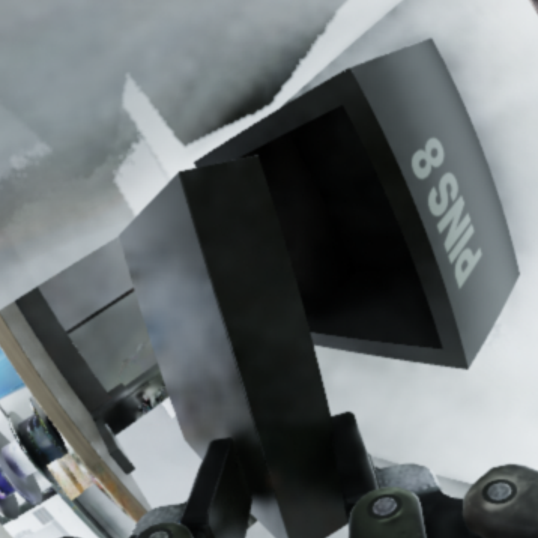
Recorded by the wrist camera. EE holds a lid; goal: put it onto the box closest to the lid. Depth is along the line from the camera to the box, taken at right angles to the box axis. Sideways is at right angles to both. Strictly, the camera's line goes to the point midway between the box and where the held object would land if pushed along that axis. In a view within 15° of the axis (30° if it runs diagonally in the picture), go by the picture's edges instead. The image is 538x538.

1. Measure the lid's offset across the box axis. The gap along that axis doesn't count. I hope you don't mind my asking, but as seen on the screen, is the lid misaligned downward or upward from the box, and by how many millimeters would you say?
Downward, 7 mm

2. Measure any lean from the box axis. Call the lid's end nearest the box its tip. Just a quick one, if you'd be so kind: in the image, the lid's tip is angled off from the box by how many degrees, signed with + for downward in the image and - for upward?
+16°

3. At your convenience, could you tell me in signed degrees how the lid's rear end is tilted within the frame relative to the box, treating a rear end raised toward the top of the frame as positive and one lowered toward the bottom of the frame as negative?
+16°

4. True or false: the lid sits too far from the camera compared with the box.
True

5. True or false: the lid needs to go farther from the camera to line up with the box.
False

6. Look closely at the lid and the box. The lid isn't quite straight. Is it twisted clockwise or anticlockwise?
anticlockwise
